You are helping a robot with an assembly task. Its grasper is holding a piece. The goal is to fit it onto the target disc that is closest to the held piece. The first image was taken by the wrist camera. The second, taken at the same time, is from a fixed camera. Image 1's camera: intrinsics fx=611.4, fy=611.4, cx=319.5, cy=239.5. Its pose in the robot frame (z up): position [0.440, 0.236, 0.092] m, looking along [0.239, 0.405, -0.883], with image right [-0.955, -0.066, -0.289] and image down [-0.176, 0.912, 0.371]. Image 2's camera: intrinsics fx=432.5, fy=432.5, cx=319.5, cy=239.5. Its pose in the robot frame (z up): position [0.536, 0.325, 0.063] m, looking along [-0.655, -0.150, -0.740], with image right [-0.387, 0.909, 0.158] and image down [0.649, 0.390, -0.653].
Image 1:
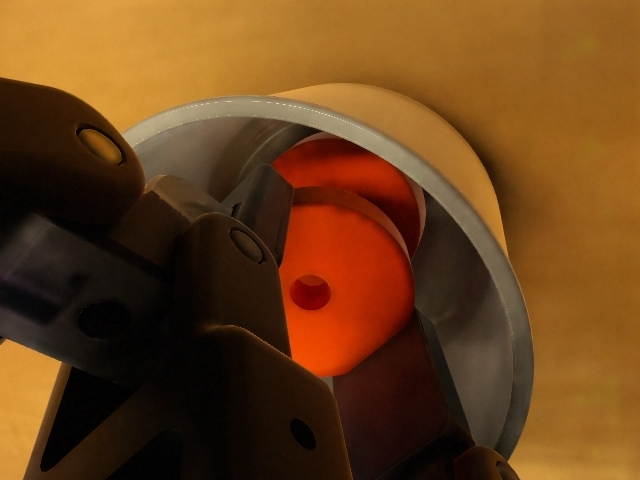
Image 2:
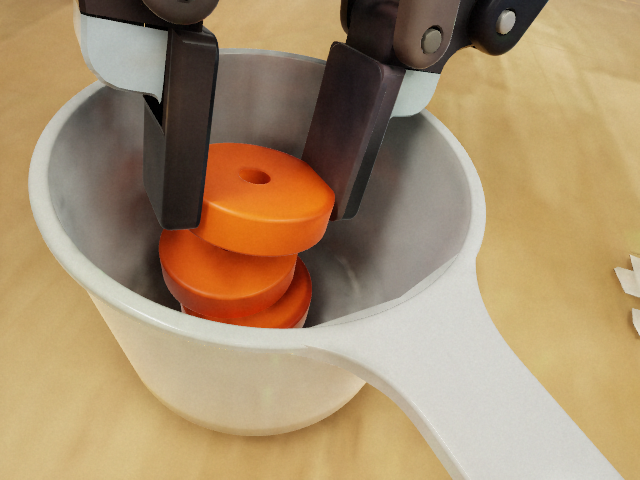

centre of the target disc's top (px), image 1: (333, 223)
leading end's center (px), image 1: (317, 272)
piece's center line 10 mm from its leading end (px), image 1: (316, 297)
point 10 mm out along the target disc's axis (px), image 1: (320, 240)
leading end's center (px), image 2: (252, 212)
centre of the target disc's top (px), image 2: (230, 240)
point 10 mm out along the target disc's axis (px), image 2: (230, 214)
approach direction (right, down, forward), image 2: [-0.16, 0.65, 0.74]
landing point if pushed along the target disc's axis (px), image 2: (250, 246)
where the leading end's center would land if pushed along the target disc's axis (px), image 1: (334, 247)

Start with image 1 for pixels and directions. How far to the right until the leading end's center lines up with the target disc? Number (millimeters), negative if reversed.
-0.4

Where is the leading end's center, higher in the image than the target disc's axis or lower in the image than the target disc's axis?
lower

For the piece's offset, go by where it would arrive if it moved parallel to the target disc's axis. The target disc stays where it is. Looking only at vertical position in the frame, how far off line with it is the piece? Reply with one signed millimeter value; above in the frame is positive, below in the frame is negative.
-5.6 mm

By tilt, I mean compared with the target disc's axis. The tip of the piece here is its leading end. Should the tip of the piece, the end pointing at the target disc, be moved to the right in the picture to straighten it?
Yes

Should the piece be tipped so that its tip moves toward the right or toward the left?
Its tip should move toward the right.
